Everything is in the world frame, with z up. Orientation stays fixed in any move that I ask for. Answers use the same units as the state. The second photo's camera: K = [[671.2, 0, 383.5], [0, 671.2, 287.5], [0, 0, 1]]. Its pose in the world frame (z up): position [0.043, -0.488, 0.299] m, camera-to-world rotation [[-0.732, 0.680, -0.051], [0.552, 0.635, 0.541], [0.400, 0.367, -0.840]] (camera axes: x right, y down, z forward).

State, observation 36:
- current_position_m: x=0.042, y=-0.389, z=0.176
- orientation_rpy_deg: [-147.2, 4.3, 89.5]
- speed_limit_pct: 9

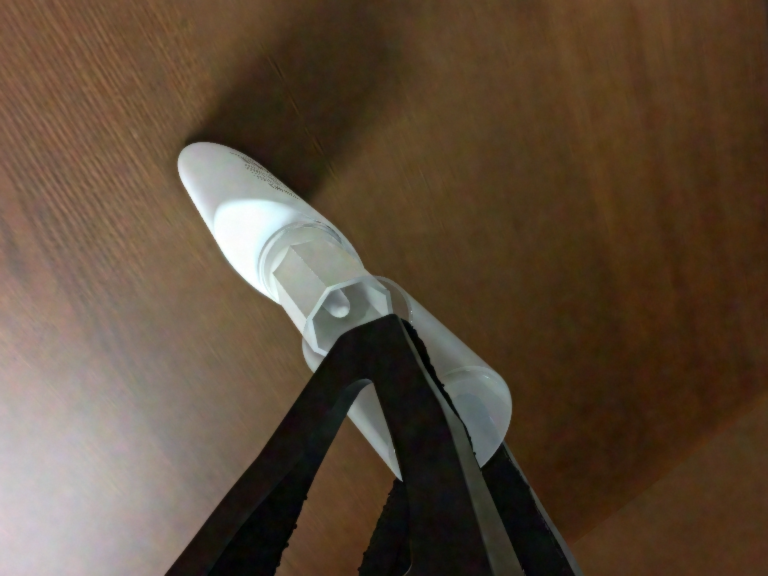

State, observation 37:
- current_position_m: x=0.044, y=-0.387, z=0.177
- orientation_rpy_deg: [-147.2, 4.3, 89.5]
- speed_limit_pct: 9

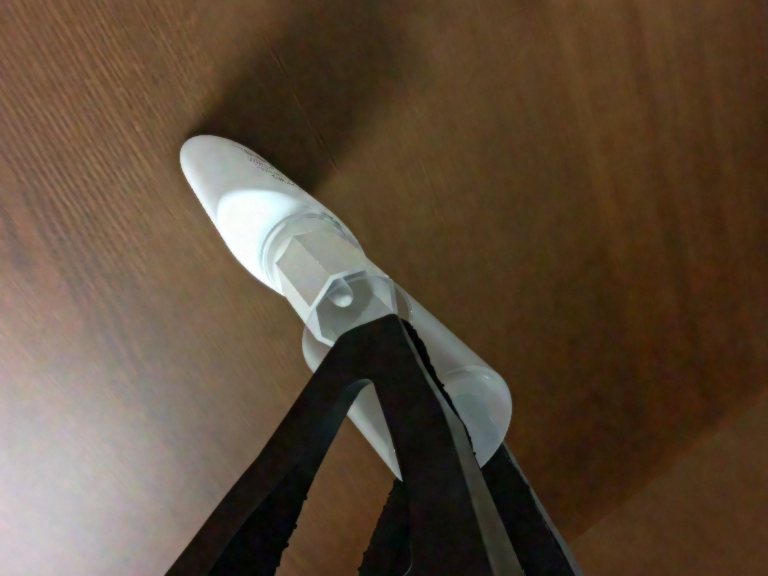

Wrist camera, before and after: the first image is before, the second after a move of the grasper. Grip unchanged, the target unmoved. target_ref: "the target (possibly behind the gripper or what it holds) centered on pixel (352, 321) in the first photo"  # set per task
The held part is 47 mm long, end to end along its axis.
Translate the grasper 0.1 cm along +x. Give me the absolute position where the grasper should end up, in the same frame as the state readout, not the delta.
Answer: x=0.045, y=-0.387, z=0.177

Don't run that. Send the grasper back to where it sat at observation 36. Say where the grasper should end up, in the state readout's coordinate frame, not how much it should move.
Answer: x=0.042, y=-0.389, z=0.176
